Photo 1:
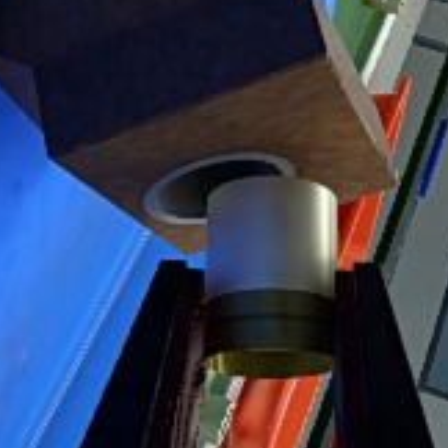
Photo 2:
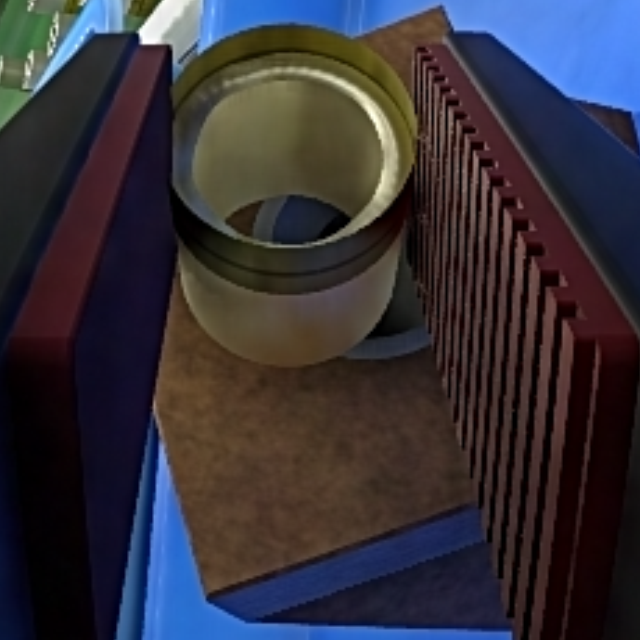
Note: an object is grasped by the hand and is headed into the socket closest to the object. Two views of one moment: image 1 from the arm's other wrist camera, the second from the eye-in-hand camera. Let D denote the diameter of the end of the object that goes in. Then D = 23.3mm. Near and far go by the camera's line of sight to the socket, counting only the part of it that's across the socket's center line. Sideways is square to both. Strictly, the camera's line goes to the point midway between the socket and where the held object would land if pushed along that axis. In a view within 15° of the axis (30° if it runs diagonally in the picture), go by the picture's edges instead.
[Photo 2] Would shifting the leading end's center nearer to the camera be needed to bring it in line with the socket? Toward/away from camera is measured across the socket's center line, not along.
No

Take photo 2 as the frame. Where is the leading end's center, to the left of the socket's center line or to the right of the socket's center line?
Left

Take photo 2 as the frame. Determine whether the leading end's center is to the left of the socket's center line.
Yes

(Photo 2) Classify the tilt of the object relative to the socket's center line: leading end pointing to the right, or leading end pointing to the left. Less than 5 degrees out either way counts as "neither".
Left

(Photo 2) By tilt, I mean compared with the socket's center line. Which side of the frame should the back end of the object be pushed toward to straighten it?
Left
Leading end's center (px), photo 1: [272, 200]
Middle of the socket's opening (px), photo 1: [220, 190]
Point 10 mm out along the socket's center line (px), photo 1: [231, 239]
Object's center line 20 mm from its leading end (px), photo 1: [271, 307]
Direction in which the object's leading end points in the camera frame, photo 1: [0.01, -0.94, 0.35]
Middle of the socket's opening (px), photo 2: [374, 238]
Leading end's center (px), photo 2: [288, 267]
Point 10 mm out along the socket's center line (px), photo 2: [358, 200]
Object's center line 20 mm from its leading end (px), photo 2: [288, 182]
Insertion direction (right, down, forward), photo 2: [0.25, 0.31, 0.92]
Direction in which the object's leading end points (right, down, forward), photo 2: [0.02, 0.34, 0.94]
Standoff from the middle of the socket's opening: 6.5 mm
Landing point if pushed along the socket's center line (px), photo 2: [301, 289]
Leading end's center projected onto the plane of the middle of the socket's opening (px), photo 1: [263, 168]
